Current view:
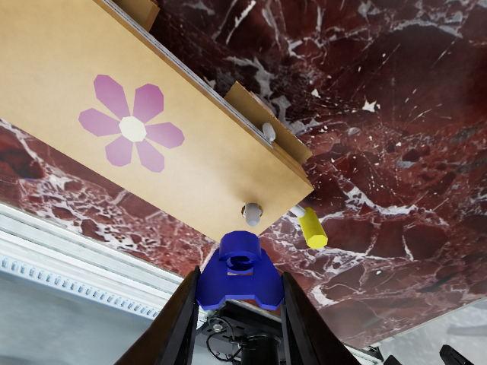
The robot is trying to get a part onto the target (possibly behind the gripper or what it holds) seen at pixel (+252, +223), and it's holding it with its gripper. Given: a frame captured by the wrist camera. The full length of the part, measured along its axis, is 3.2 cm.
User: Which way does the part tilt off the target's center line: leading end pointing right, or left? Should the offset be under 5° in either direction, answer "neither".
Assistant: neither
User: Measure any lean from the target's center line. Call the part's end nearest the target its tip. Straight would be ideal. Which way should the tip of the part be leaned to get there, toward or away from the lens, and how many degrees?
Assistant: Away from the lens, 8.6°
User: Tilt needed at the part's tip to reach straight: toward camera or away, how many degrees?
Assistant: Away, 8.6°
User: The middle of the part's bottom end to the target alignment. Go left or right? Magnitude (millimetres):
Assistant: Right, 7.5 mm
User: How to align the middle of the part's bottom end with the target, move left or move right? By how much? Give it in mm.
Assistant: Right, 7.5 mm
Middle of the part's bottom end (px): (240, 242)
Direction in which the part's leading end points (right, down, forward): [-0.01, -0.63, 0.78]
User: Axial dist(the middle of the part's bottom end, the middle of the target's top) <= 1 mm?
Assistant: No
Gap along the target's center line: 15.3 mm
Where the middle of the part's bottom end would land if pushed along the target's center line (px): (240, 222)
